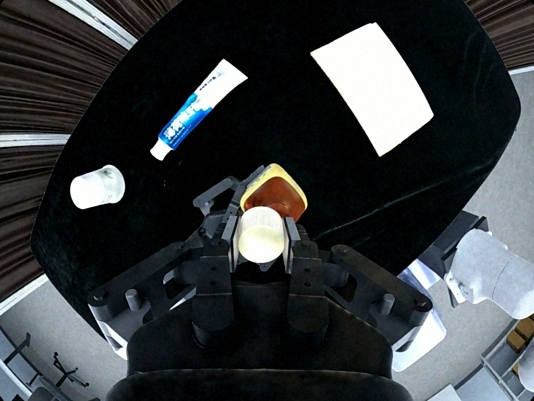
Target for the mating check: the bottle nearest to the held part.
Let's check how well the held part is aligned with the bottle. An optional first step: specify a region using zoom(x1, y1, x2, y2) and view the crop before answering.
zoom(200, 150, 320, 270)
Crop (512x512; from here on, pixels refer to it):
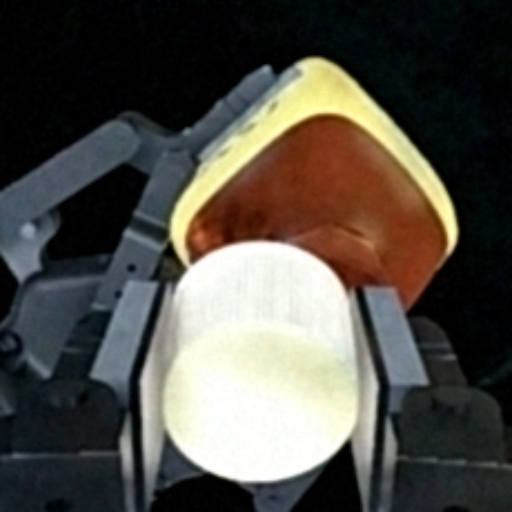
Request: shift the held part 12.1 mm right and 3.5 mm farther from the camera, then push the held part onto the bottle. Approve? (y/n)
No. Swing the held part's tail end 13.0 deg closer to the camera, pivoting on its leading end. Then make that move, and guide it straight on.
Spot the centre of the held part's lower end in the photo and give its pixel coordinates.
(262, 320)
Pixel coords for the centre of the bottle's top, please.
(331, 316)
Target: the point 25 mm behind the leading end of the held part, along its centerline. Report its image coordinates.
(260, 408)
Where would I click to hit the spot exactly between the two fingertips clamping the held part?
(259, 356)
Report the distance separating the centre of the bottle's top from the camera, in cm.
17.6 cm
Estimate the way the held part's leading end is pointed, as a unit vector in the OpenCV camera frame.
[-0.01, -0.43, 0.90]
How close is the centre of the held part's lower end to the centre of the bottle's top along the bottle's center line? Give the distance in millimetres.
11.4 mm
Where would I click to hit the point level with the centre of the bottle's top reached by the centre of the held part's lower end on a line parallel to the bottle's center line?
(263, 300)
